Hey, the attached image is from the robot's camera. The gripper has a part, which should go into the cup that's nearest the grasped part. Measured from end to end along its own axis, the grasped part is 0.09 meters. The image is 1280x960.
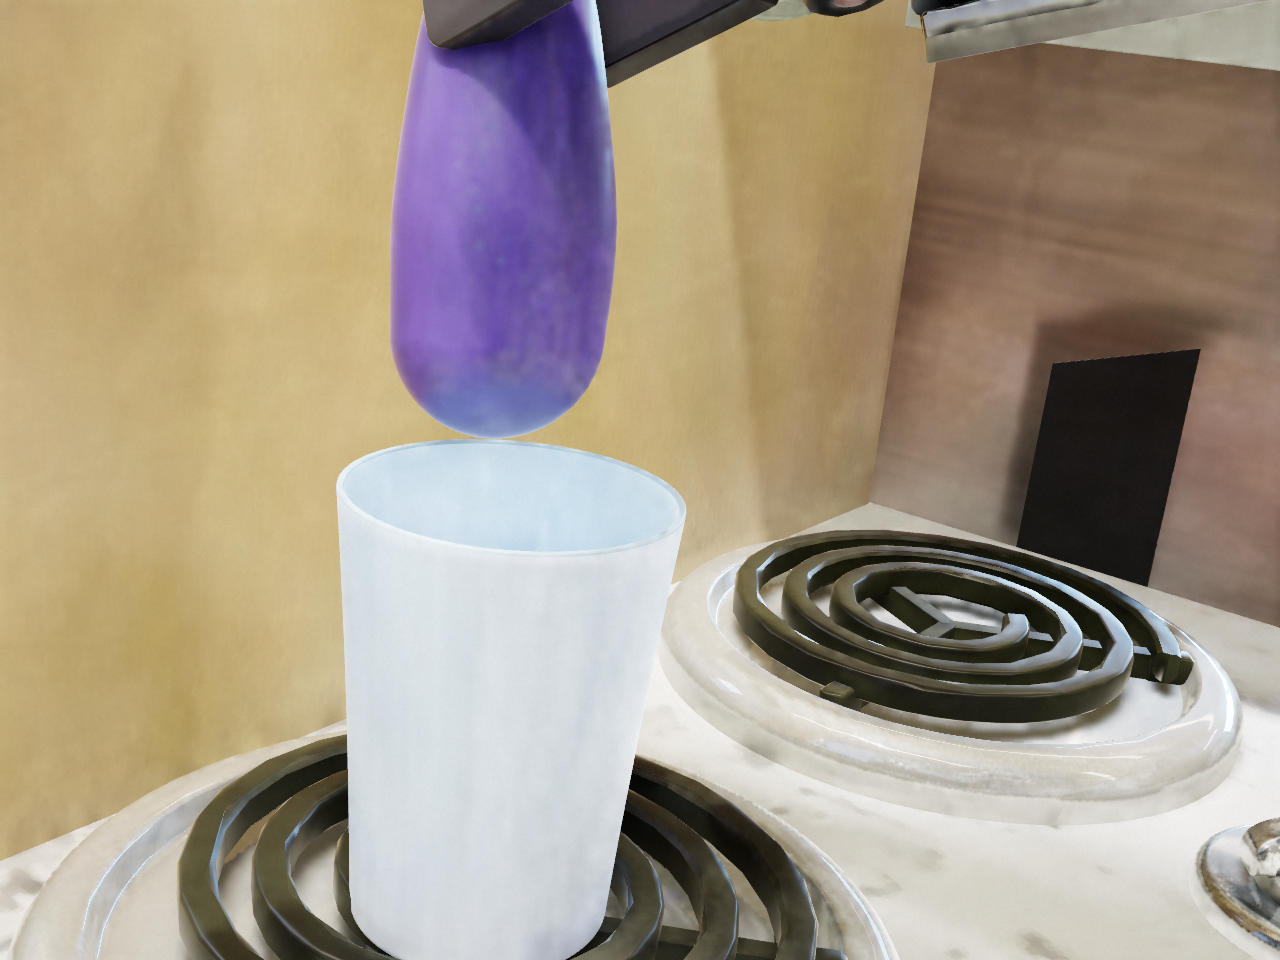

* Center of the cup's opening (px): (514, 491)
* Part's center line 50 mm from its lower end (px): (503, 80)
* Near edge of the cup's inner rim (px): (510, 550)
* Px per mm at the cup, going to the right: 7.2
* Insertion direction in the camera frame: [-0.11, 0.95, 0.30]
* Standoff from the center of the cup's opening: 5.0 mm
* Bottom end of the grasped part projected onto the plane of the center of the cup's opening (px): (489, 471)
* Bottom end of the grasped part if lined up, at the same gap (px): (516, 456)
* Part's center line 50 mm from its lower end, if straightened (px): (521, 79)
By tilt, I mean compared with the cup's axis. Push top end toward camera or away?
toward
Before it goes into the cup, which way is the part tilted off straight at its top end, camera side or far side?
Far side
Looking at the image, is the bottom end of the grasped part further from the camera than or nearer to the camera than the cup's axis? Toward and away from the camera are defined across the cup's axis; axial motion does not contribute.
Further
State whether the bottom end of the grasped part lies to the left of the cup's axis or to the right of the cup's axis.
Left
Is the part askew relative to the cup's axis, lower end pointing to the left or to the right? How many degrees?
Right, 3 degrees
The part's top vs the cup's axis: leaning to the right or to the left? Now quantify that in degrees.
Left, 3 degrees
